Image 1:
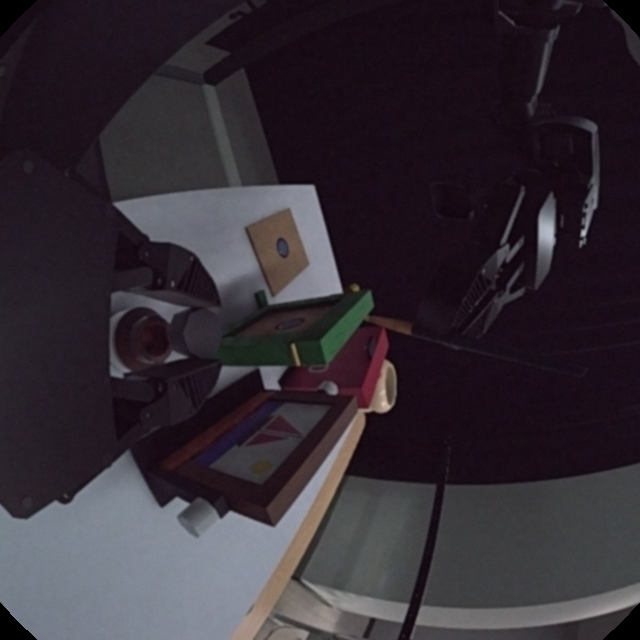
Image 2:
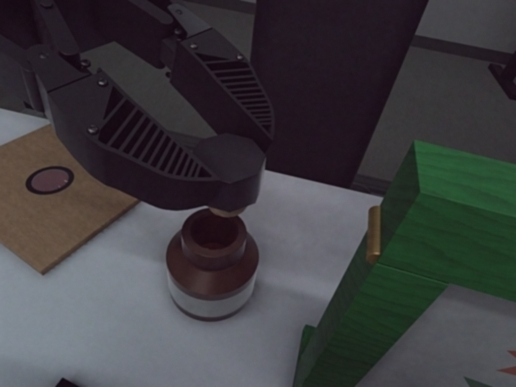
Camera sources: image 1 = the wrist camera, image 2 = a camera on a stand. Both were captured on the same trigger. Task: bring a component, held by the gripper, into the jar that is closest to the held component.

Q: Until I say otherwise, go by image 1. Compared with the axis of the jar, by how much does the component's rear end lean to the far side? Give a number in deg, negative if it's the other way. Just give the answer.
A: -0.7
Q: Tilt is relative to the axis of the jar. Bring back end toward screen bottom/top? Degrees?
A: Toward screen top, 4.0°
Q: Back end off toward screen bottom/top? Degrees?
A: Toward screen bottom, 4.0°
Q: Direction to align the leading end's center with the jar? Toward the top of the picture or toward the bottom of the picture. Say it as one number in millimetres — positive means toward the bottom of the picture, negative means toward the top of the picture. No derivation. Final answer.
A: 2.5
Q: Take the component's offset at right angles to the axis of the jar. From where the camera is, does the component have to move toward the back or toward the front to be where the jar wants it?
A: front
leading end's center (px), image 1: (178, 332)
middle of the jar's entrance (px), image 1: (156, 338)
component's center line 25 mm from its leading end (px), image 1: (200, 333)
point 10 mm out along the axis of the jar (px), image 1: (163, 338)
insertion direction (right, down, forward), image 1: [-0.88, 0.10, 0.46]
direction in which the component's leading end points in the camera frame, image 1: [-0.88, 0.03, 0.47]
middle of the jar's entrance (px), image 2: (214, 230)
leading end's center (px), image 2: (227, 202)
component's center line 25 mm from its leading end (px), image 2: (228, 162)
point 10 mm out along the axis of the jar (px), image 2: (215, 217)
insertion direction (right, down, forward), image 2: [-0.12, 0.72, 0.68]
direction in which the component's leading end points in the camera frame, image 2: [-0.07, 0.69, 0.72]
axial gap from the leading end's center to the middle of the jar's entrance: 22.5 mm
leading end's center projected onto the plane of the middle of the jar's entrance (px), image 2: (225, 232)
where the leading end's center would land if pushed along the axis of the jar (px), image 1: (161, 334)
